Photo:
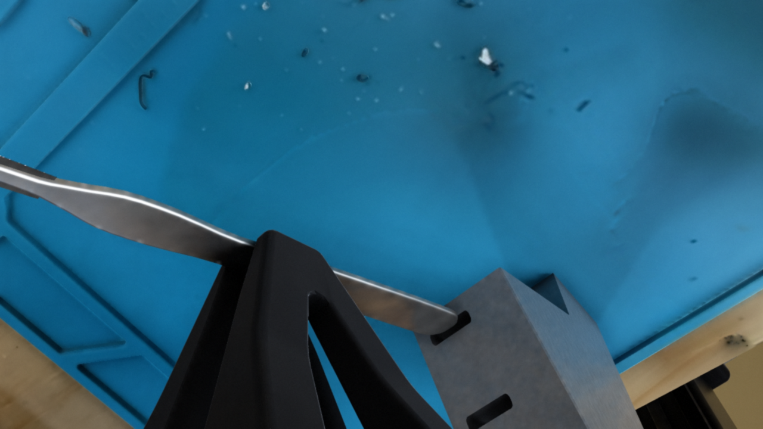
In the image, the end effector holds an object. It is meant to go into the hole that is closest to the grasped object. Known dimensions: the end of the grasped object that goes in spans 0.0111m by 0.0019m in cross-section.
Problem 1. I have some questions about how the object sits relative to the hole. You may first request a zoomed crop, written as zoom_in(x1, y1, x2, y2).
zoom_in(360, 250, 510, 400)
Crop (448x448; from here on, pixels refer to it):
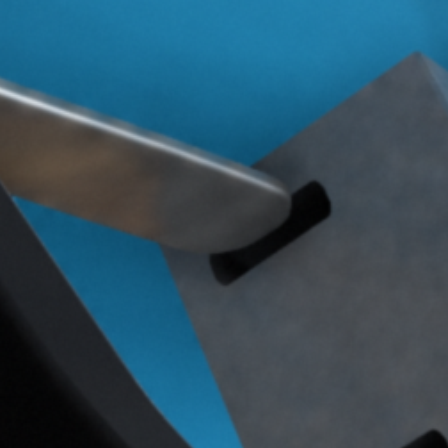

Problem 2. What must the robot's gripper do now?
Tilt the object's back end 4° up in the image, pivoting on its leading end. Turn it 3° counterclockwise, as seen from its back end. Then guide it straight in.

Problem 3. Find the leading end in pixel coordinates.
(267, 227)

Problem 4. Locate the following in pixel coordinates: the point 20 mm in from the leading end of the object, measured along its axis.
(136, 182)

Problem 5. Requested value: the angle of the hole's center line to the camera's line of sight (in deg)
34

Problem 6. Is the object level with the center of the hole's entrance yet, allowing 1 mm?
Yes

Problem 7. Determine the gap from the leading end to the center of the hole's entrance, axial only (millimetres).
0.6

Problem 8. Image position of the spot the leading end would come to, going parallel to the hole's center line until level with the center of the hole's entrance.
(270, 229)

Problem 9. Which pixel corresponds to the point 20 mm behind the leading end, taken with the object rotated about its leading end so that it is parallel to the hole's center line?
(145, 167)

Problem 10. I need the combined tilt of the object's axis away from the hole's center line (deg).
4
